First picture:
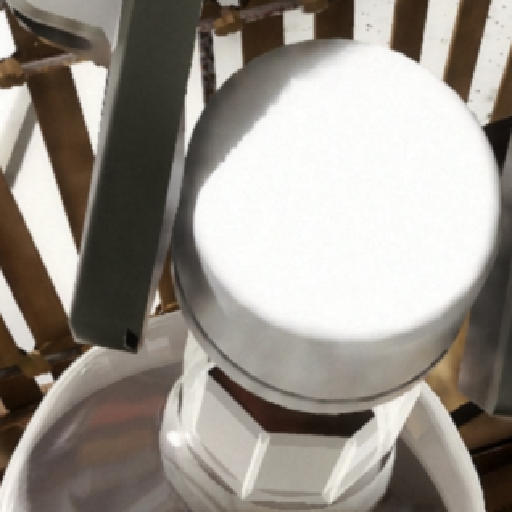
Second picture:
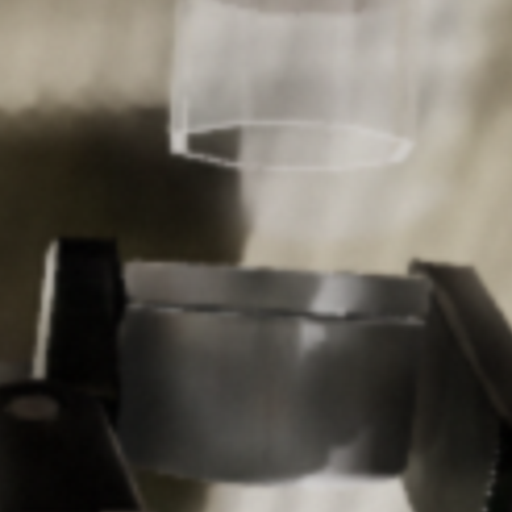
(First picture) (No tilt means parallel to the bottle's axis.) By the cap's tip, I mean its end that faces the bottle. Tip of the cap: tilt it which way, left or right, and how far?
2° to the right
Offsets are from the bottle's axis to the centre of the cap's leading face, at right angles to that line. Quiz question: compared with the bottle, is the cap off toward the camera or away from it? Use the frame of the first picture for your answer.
Away from it
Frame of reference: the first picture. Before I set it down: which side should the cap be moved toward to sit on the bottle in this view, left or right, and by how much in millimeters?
Right, 1.5 millimeters
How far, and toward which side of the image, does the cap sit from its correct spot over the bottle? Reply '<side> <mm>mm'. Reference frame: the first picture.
left 1.5mm
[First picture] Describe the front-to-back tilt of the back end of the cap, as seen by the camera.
Leaning toward the camera
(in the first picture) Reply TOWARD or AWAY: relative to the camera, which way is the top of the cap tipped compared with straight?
TOWARD
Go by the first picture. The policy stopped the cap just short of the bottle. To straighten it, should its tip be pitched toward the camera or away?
Its tip should be pitched toward the camera.
